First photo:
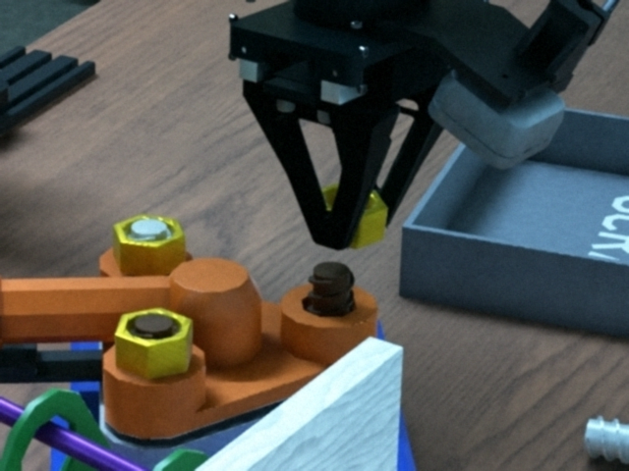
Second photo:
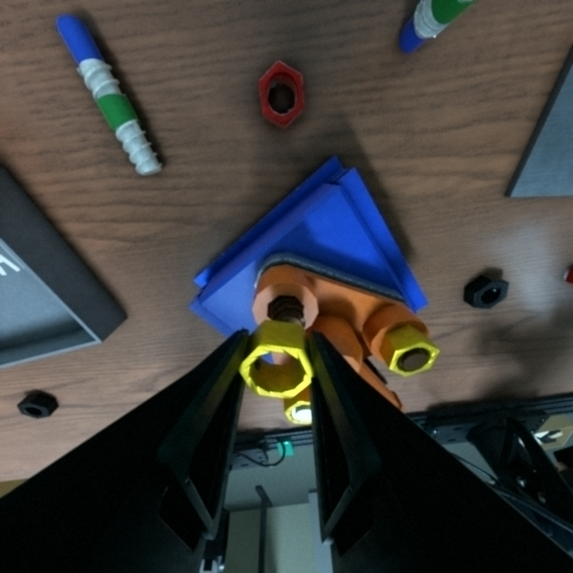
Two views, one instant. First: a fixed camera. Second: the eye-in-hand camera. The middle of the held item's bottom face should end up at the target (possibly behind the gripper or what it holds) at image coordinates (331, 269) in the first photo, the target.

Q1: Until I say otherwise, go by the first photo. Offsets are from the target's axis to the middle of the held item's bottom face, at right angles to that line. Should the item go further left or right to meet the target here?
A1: left
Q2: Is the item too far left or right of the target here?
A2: right
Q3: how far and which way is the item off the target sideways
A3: 5.1 mm right
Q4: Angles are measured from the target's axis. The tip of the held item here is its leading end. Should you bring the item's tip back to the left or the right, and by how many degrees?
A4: The right, 5.0°
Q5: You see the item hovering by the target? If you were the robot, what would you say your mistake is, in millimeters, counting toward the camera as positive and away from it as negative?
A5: -3.3 mm
